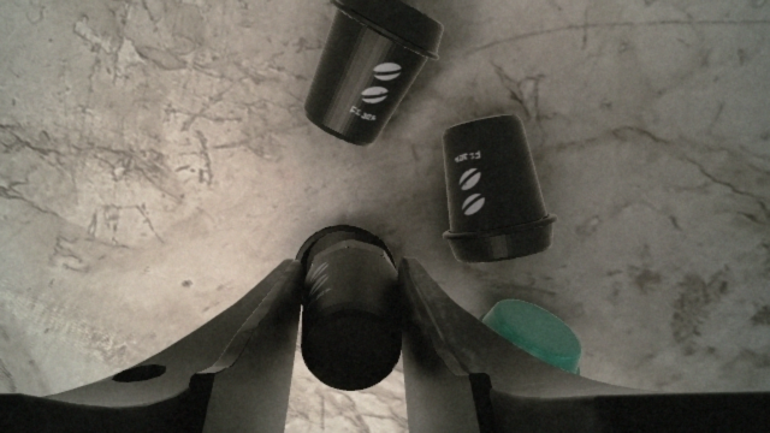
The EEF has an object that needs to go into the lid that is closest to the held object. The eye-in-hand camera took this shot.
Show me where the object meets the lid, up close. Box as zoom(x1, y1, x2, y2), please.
zoom(270, 170, 460, 360)
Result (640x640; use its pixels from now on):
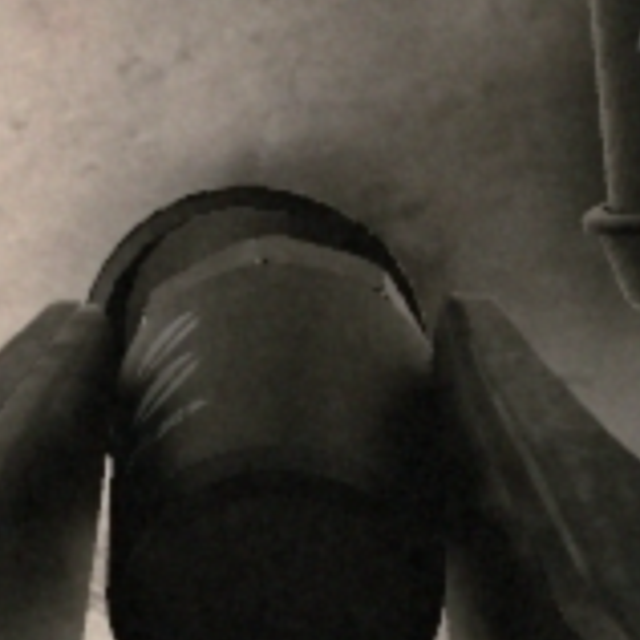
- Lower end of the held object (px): [280, 379]
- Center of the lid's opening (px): [252, 358]
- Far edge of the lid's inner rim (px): [209, 497]
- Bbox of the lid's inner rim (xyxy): [98, 208, 407, 502]
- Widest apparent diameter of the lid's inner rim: 311 px
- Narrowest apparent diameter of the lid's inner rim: 292 px
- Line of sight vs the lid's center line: 20°
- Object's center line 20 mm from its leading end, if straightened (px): [257, 459]
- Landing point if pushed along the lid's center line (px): [289, 345]
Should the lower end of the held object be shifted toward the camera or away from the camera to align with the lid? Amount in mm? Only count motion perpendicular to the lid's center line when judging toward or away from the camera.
2.6 mm away
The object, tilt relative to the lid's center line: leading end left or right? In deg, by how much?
6° left
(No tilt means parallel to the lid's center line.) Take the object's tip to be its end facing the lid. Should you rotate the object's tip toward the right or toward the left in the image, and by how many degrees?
Toward the right, 6°
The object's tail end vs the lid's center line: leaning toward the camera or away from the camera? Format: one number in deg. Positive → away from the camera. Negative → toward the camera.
3
